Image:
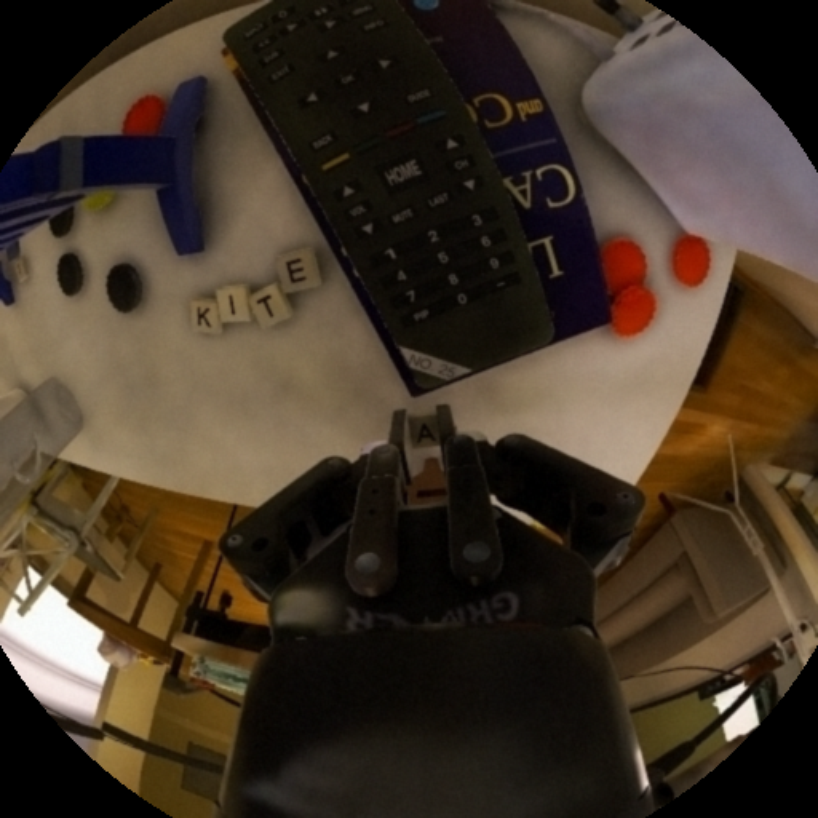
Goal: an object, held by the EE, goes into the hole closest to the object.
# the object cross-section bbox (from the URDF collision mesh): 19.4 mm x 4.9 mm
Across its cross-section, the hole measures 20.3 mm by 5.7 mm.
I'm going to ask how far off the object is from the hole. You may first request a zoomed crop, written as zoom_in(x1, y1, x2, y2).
zoom_in(360, 400, 520, 560)
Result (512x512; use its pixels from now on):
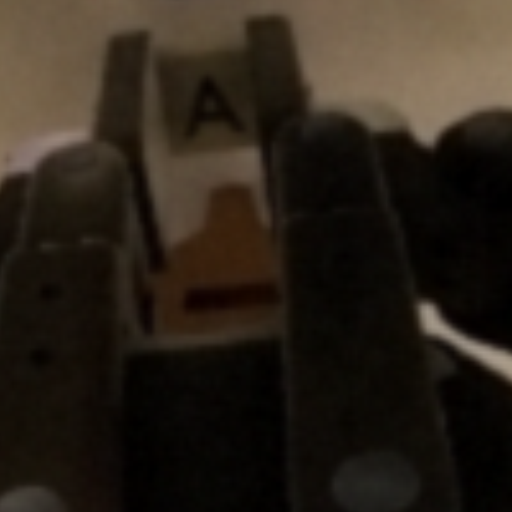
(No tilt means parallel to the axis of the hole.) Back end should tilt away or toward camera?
toward
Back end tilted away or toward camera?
away
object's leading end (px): (217, 147)
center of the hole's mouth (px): (236, 296)
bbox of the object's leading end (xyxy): [159, 132, 274, 161]
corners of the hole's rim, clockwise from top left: (182, 290), (290, 279), (292, 302), (182, 313)
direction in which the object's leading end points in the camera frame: [0.15, 0.88, 0.45]
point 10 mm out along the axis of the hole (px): (232, 261)
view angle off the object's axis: 56.6 degrees
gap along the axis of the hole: 33.7 mm
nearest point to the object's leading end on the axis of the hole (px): (218, 164)
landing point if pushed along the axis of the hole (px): (235, 279)
